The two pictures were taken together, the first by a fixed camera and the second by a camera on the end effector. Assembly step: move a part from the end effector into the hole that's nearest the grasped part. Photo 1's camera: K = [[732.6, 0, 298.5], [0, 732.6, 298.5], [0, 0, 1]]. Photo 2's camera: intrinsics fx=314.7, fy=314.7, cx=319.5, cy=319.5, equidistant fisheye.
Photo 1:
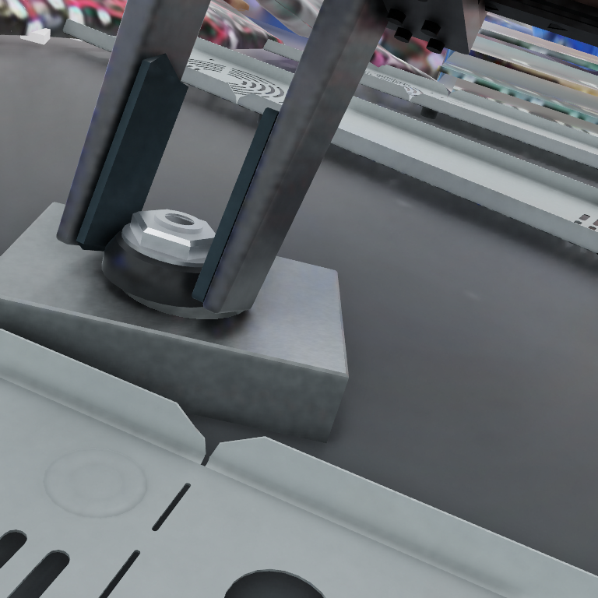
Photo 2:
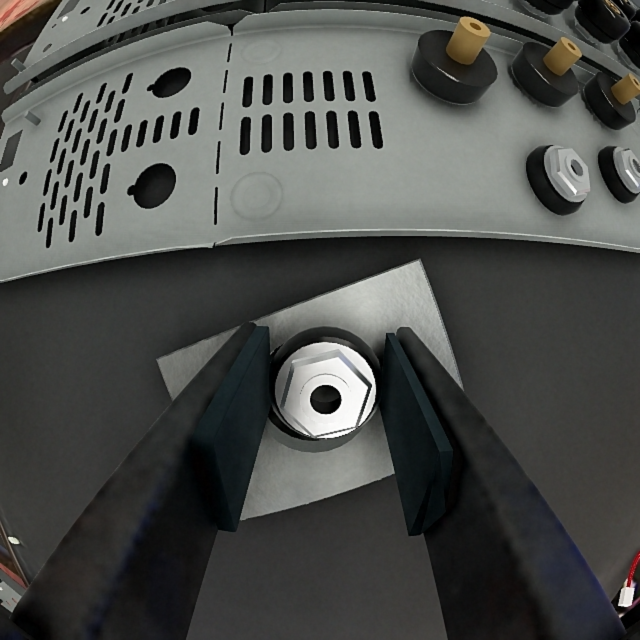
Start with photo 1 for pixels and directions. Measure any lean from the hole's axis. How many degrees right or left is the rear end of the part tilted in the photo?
2.4° right.
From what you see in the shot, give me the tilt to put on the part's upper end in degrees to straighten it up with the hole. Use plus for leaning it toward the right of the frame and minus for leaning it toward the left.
-2.4°
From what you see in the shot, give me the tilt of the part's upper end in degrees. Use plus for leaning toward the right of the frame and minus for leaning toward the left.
2.4°
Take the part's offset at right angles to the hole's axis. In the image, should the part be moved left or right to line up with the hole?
Right
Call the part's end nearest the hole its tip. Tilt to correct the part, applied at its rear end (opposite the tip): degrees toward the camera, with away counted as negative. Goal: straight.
3.2°
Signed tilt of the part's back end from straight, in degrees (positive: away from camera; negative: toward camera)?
+3.2°
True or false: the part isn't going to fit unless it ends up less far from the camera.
False
